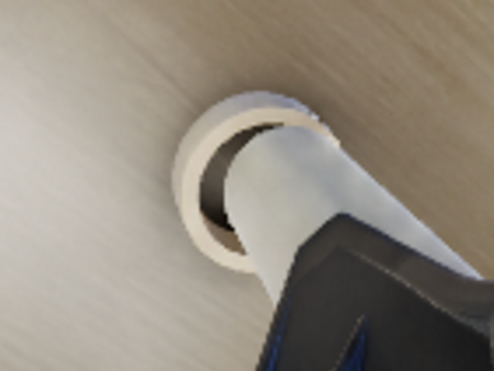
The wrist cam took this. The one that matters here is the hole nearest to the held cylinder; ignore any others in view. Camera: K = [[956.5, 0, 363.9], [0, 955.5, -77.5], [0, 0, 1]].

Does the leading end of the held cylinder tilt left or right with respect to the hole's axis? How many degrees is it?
Right, 1 degree
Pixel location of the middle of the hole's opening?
(266, 190)
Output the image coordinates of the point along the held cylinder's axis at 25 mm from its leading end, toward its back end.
(314, 224)
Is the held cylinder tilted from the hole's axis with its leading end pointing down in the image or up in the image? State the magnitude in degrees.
Down, 2 degrees
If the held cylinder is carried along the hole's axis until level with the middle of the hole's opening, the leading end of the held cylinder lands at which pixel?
(277, 175)
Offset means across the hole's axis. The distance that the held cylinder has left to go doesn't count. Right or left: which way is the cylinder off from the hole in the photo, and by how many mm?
Right, 2.7 mm
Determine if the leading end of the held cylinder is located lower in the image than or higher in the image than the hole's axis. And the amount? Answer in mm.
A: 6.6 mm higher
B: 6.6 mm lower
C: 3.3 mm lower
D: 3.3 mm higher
D
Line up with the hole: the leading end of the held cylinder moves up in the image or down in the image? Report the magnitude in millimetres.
Down, 3.3 mm
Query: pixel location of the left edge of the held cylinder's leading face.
(223, 195)
